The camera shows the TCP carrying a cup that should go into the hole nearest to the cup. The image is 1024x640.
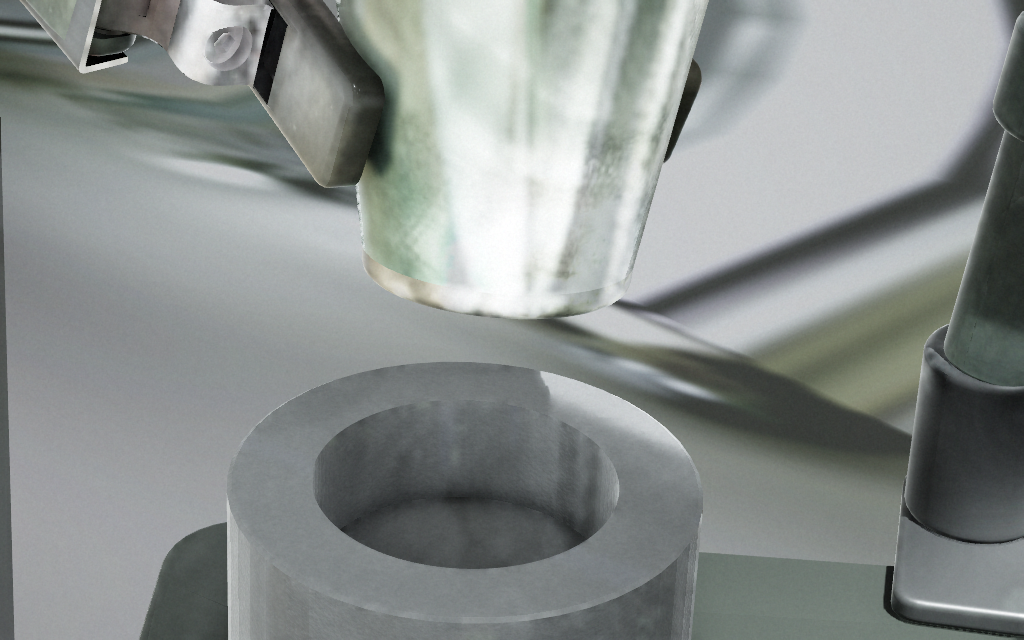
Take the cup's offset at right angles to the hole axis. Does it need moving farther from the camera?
No.

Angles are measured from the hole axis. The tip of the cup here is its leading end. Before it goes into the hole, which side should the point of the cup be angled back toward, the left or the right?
It should be angled back toward the right.

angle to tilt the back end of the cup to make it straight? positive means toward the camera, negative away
+11°

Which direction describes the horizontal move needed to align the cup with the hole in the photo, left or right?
Left
